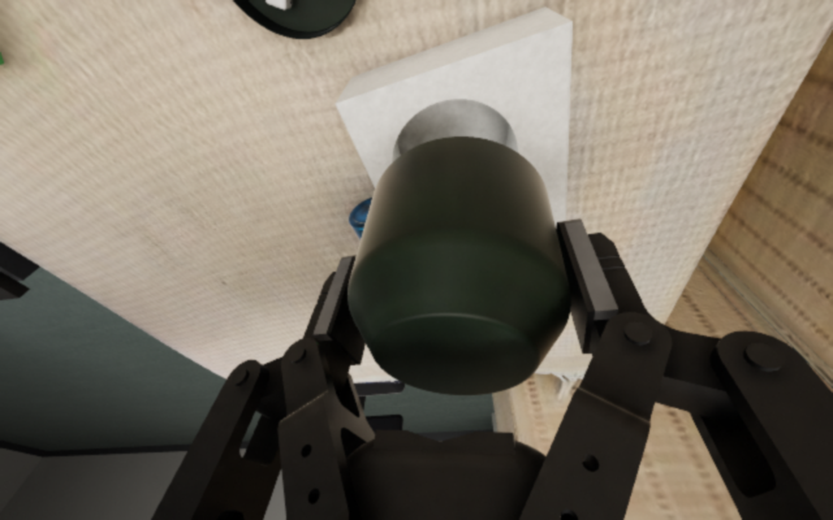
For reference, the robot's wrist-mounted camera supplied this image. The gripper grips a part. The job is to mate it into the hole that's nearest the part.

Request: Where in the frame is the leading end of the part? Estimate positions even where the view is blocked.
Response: (456, 222)

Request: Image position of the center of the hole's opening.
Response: (454, 165)

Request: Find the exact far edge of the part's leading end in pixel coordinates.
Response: (461, 279)

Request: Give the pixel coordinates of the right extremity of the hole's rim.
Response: (518, 157)

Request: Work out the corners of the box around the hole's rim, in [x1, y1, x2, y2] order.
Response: [392, 99, 517, 215]

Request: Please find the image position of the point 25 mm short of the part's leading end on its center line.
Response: (455, 261)

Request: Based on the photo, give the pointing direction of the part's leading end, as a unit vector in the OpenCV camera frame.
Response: [0.11, -0.70, 0.70]

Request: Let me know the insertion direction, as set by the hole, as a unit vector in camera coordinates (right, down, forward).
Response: [0.04, -0.71, 0.70]

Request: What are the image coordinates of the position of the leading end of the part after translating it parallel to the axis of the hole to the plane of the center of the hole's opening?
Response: (450, 148)

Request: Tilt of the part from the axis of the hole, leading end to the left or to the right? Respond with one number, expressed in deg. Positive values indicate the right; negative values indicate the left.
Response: +4.0

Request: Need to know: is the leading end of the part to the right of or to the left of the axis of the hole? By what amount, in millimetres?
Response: 1.1 mm left

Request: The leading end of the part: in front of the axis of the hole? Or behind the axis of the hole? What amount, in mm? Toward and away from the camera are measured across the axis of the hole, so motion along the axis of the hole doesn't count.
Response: 11.1 mm in front

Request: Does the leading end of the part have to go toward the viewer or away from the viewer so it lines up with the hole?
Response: away
